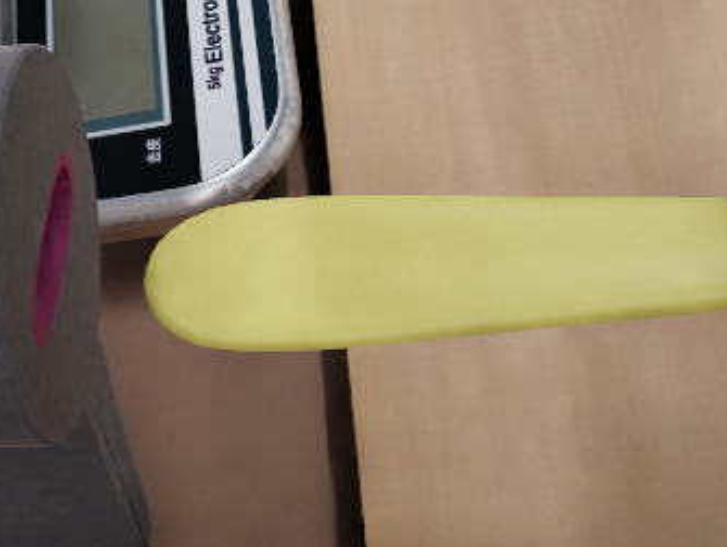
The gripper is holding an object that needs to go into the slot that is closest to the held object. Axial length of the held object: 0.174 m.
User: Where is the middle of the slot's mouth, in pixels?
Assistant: (54, 245)
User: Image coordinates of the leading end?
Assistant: (145, 277)
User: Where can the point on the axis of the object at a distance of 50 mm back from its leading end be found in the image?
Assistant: (562, 262)
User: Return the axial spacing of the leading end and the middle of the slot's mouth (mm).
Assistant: 12.1 mm
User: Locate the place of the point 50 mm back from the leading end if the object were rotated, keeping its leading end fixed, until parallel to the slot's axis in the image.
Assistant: (561, 263)
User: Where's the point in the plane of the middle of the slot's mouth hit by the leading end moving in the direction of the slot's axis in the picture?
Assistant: (53, 280)
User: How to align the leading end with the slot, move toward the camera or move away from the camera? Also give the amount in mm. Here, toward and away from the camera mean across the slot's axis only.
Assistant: Away, 1.3 mm
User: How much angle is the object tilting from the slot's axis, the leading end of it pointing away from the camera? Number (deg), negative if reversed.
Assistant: 0.9
